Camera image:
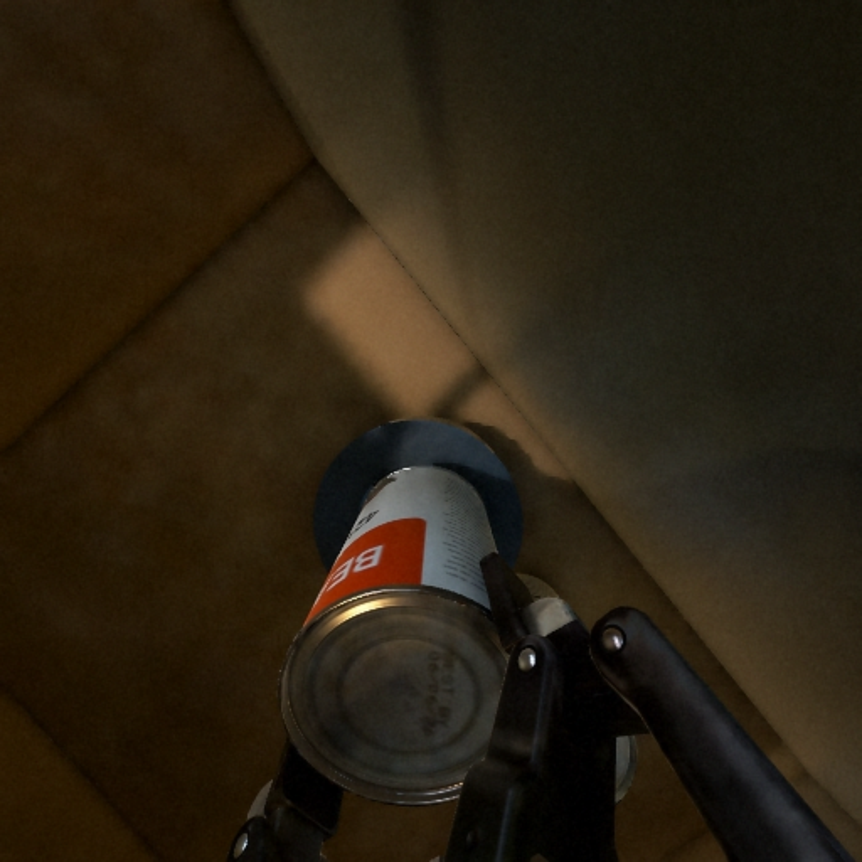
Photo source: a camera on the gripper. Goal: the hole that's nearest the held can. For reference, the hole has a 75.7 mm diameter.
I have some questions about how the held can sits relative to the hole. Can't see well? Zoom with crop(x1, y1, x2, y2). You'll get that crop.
crop(240, 360, 620, 740)
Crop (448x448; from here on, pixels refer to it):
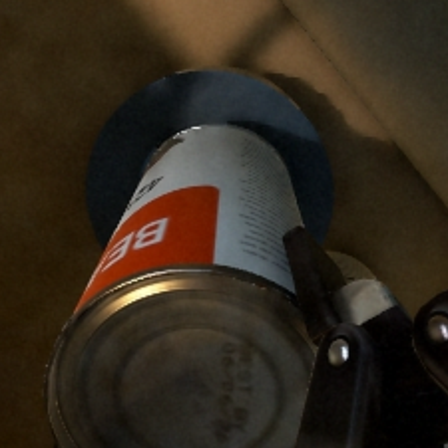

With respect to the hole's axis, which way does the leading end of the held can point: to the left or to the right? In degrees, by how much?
left, 3 deg

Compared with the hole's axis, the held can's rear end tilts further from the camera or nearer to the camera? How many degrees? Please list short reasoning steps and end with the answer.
Leading end at [216, 195]
50 mm back along its center line: [211, 255]
If it were straight, that would be at [206, 241]
The difference has a component of 12.8 px further from the camera
At about 2.5 px/mm, that's 12.8 / 2.5 = 5.1 mm
Its rear end leans asin(5.1 / 50) = 6° that way, so its leading end points nearer to the camera
=> further, 6 deg

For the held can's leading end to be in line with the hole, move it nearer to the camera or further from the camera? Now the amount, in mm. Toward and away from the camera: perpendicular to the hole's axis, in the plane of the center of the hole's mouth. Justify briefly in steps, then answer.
Leading end at [216, 195], hole at [207, 194]
Gap along the axis ≈ 16.3 mm
Pushed straight in, it lands at [219, 184]
Its miss has a component of 12.6 px nearer to the camera
Scale that way ≈ 1.81 px/mm
Offset = 12.6 / 1.81 = 7.0 mm
=> further, 7.0 mm
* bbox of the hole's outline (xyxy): [137, 125, 278, 262]
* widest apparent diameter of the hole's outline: 142 px
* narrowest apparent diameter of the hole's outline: 136 px
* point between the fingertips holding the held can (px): [202, 300]
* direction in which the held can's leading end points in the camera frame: [0.02, -0.20, 0.98]
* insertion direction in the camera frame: [0.06, -0.09, 0.99]
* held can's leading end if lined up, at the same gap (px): [204, 206]
